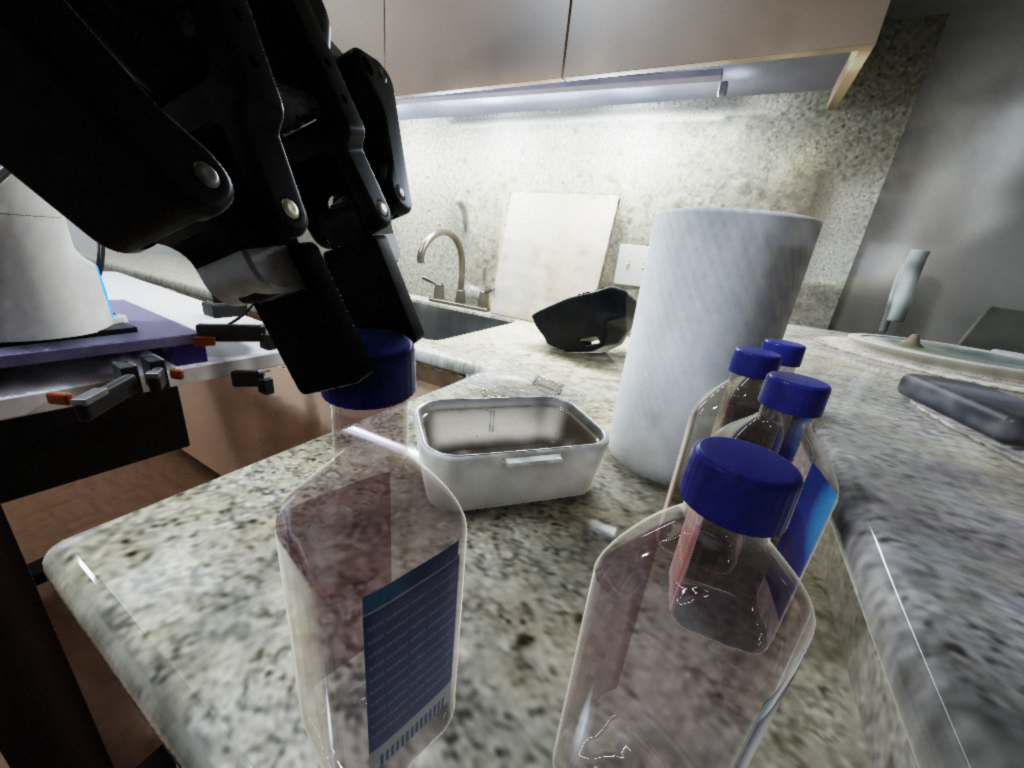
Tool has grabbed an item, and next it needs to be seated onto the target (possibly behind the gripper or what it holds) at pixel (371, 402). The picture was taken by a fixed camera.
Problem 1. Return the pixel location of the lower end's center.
(370, 387)
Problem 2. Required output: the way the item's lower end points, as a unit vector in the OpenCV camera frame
[-0.10, 0.89, 0.44]
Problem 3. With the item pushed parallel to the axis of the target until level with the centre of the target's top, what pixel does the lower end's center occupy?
(370, 402)
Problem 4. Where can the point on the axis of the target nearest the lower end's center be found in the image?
(370, 387)
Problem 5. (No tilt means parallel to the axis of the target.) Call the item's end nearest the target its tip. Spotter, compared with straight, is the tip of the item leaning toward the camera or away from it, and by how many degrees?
Away from the camera, 6°
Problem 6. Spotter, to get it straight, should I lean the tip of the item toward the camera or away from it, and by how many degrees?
Toward the camera, 6°
